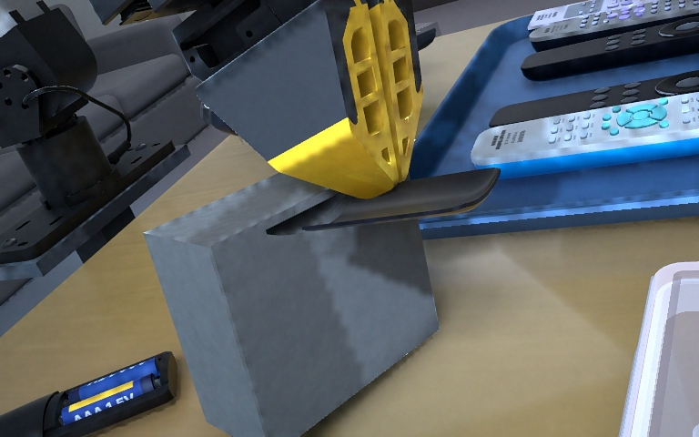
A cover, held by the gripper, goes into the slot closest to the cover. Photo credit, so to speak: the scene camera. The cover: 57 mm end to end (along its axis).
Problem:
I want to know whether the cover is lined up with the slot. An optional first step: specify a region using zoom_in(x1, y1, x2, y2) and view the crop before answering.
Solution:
zoom_in(250, 0, 630, 380)
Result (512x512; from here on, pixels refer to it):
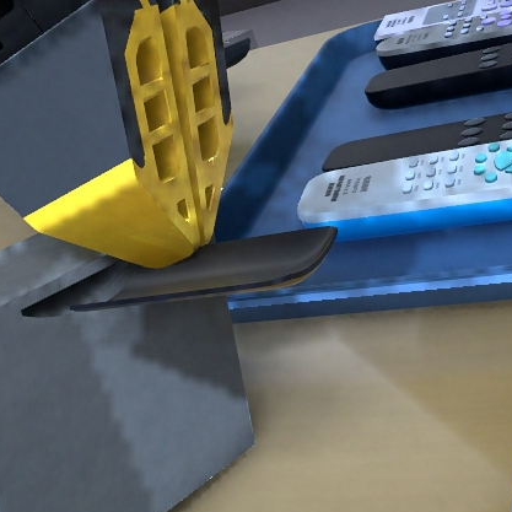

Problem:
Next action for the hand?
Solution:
Tilt the cover's tail end 12.8° toward the bottom of the picture and 11.2° toward the viewer, pivoting on its leading end. Shift the cover 2.3 mm toward the bottom of the picture and 5.2 mm toward the viewer. Then guide it straight in.
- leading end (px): [111, 290]
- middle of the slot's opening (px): [79, 294]
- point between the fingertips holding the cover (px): [186, 255]
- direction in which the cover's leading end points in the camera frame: [-0.82, 0.11, 0.56]
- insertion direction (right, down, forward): [-0.69, -0.09, 0.72]
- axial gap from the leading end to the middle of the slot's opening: 5.7 mm
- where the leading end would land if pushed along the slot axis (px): [96, 288]
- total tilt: 16.9°
